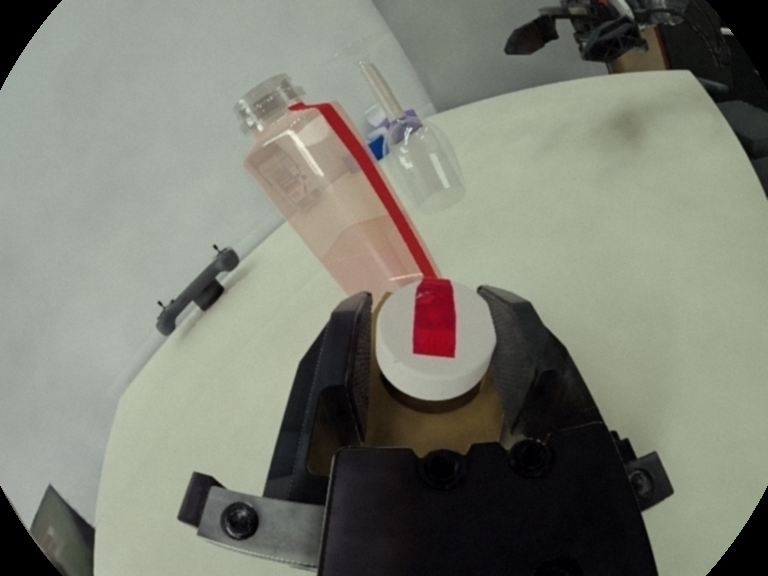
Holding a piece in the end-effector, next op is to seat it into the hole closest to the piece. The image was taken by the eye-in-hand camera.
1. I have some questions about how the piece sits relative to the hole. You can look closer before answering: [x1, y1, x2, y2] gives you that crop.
[320, 270, 520, 470]
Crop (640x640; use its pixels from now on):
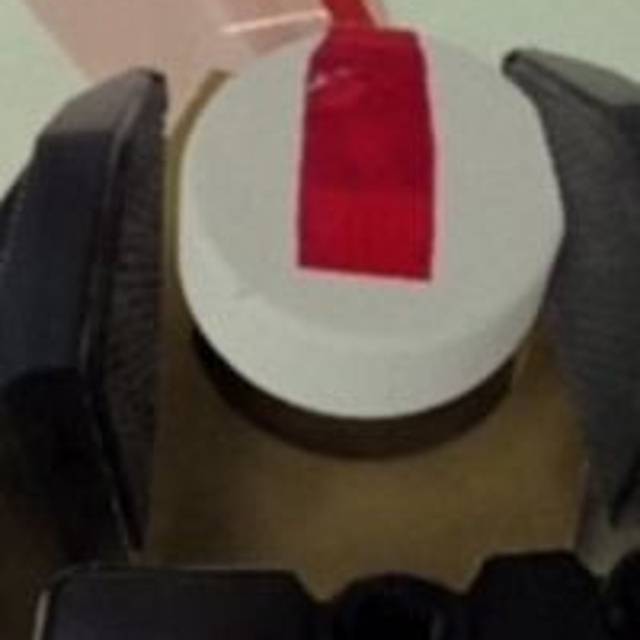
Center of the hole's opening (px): (363, 302)
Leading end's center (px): (365, 242)
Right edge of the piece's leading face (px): (546, 268)
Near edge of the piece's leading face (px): (335, 415)
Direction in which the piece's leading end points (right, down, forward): [0.06, 0.66, 0.75]
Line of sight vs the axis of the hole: 35°
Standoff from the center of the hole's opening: 12.4 mm
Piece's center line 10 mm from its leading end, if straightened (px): (374, 182)
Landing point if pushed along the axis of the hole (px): (355, 306)
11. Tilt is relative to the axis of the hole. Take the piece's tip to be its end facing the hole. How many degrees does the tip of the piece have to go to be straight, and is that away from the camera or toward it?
8°, toward the camera
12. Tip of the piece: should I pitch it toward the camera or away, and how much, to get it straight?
Toward, 8°
